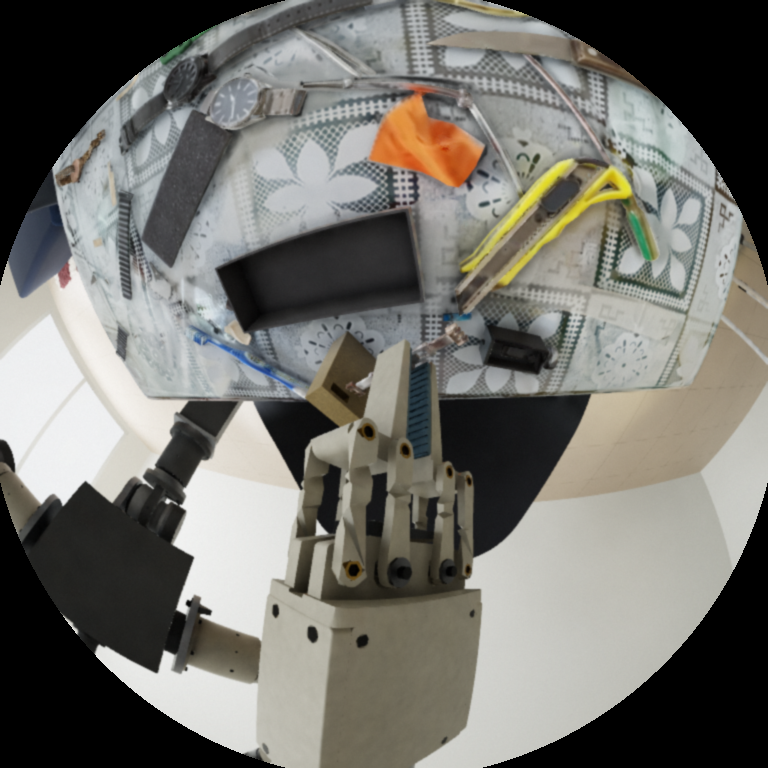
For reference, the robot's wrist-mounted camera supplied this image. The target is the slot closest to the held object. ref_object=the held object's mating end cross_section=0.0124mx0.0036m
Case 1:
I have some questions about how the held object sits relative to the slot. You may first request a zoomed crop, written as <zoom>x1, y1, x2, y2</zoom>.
<zoom>320, 350, 420, 450</zoom>
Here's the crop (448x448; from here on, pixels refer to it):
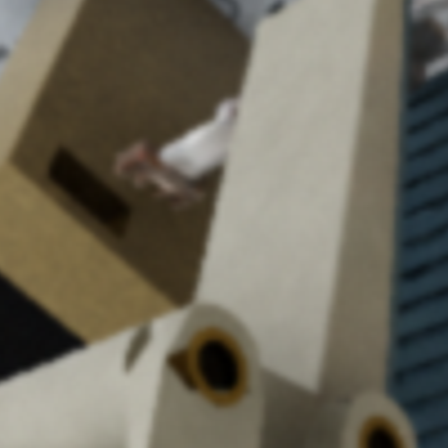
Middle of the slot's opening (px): (90, 192)
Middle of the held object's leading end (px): (147, 183)
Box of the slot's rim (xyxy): [46, 143, 133, 241]
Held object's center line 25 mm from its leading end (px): (270, 116)
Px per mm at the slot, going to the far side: 4.1
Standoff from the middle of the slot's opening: 12 mm
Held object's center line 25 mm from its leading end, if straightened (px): (275, 107)
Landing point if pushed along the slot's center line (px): (94, 214)
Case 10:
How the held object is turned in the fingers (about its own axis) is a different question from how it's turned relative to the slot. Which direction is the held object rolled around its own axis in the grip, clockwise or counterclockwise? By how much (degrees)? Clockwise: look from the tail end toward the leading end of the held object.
Counterclockwise, 2°
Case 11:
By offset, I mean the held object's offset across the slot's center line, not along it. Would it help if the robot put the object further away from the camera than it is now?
Yes
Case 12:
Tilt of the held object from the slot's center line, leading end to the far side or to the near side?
Far side
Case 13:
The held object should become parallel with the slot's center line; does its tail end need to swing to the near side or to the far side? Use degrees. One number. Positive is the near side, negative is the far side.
-5
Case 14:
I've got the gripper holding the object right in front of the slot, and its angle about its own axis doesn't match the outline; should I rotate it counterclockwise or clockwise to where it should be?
Rotate it 13° clockwise.
